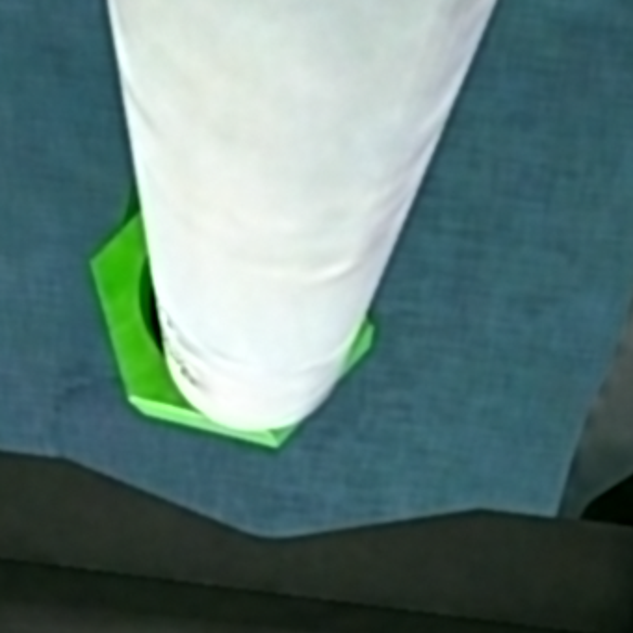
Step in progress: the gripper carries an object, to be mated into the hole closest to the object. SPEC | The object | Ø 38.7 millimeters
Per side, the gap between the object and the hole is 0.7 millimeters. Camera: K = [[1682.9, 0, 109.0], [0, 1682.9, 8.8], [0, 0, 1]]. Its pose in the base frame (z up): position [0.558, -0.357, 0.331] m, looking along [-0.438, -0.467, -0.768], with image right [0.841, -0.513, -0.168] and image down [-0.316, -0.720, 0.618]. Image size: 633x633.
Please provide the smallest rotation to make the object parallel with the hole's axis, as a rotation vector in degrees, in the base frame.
[2, -3, 3]
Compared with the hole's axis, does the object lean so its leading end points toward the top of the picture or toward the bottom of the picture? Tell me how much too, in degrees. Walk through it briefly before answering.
Leading end at [254, 339]
50 mm back along its center line: [260, 290]
If it were straight, that would be at [243, 303]
The difference has a component of 12.8 px toward the top of the picture
At about 5.34 px/mm, that's 12.8 / 5.34 = 2.4 mm
Its back end leans asin(2.4 / 50) = 3° that way, so its leading end points toward the bottom of the picture
Answer: 3 deg down
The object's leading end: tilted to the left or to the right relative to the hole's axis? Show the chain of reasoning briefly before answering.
Leading end at [254, 339]
50 mm back along its center line: [260, 290]
If it were straight, that would be at [243, 303]
The difference has a component of 17.2 px to the right
At about 5.34 px/mm, that's 17.2 / 5.34 = 3.2 mm
Its back end leans asin(3.2 / 50) = 4° that way, so its leading end points to the left
Answer: left
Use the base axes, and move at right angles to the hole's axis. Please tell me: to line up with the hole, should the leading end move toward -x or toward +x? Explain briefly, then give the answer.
Move to the right ≈ -5.5 mm, along [0.90, -0.43, -0.10]
Move toward the bottom of the picture ≈ -10.8 mm, along [-0.16, -0.53, 0.83]
x: -5.5 × 0.9 + -10.8 × -0.16 = -3.2 mm
Answer: -x
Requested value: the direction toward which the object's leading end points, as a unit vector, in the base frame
[-0.47, -0.73, -0.50]
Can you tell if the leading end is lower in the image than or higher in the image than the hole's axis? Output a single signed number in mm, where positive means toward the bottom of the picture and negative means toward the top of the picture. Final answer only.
+10.8
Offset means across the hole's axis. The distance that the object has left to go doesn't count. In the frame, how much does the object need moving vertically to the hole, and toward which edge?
10.8 mm, toward the top edge
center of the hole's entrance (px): [229, 292]
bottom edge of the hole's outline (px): [231, 385]
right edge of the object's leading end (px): [345, 338]
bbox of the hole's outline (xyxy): [138, 202, 321, 384]
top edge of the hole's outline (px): [227, 202]
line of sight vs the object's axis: 10 deg
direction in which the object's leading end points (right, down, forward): [0.06, 0.36, 0.93]
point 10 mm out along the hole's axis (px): [226, 284]
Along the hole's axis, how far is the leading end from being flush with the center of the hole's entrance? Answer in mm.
Unclear when looking along the axis: probably 0 to 10 mm. A side view would help.
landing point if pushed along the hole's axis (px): [255, 341]
